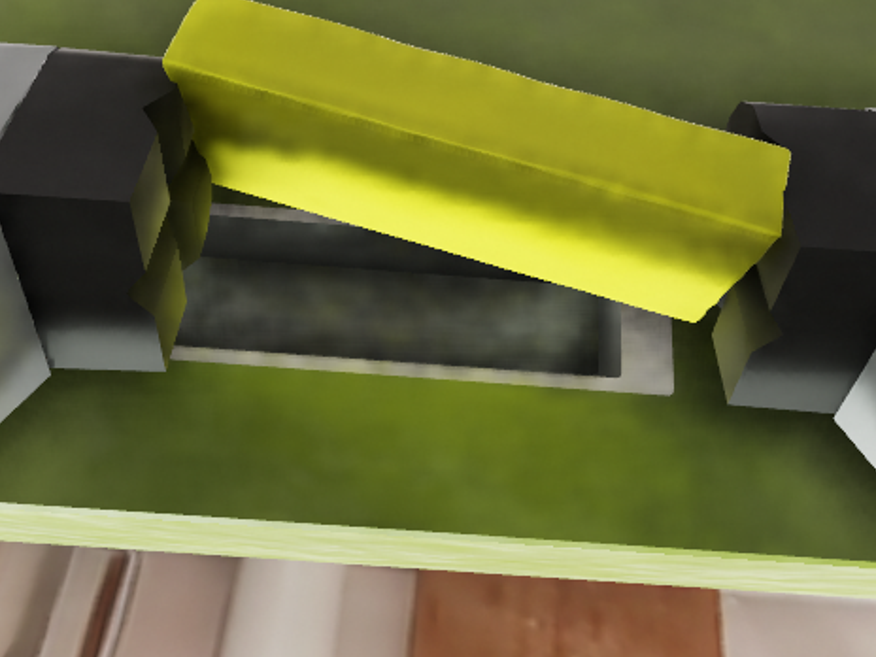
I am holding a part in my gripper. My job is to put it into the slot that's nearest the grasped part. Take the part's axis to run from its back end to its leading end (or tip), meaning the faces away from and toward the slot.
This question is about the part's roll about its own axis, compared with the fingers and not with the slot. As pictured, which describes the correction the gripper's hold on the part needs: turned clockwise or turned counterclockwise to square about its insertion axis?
It needs to be turned counterclockwise.
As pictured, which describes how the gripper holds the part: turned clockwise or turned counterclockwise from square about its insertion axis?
It's held turned clockwise from square.
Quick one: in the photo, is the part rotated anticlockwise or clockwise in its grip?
It's rotated clockwise in its grip.
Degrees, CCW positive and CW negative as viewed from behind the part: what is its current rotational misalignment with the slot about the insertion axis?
-12°
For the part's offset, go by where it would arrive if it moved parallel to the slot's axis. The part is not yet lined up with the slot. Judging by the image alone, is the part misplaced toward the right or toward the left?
Toward the right
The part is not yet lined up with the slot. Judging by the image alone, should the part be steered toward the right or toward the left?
Toward the left
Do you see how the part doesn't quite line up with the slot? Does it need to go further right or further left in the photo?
It needs to go further left.
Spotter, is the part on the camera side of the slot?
No
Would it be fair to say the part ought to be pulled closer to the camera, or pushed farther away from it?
pulled
